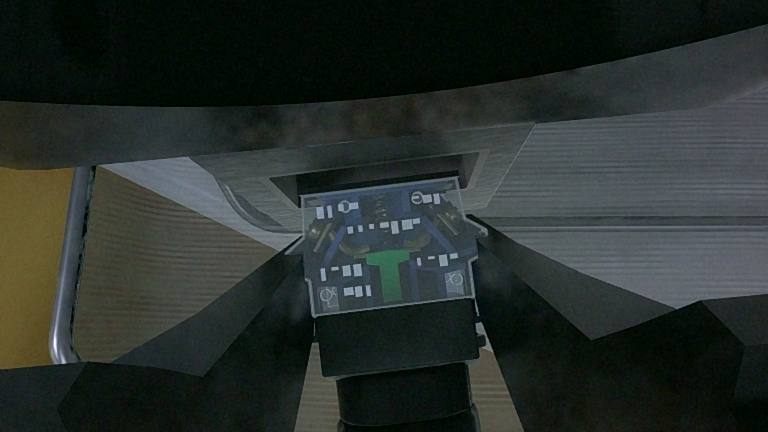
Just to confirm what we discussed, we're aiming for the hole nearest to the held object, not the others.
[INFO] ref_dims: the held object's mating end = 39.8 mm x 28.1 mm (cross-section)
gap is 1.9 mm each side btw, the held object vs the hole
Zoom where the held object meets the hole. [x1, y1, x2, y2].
[120, 22, 530, 432]
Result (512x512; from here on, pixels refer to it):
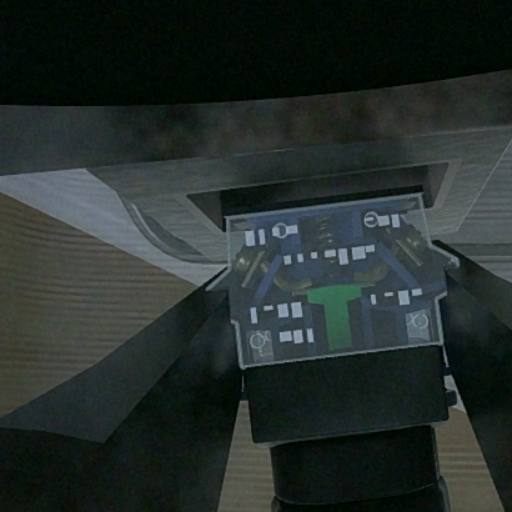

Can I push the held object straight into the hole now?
No. Swing the held object's back end 6 degrees closer to the camera, pivoting on its leading end. Move the held object 5.4 mm farther from the camera. Then guide it straight in.

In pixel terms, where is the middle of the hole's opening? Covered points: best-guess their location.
[322, 201]

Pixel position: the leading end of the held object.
[324, 209]

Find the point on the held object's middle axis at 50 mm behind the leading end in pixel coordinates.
[359, 499]

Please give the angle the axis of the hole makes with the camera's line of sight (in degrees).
76 degrees

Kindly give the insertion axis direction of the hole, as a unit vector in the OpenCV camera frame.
[-0.11, -0.98, 0.19]

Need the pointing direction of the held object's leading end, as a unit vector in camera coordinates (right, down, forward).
[-0.12, -0.99, 0.09]

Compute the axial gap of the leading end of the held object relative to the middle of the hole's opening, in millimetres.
2.7 mm

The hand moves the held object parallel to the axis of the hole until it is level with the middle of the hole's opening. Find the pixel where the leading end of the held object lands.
[322, 194]

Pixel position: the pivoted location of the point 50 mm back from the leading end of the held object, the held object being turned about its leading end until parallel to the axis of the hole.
[358, 506]

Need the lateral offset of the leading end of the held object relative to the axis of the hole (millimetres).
5.4 mm

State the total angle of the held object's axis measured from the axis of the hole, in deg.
6 degrees
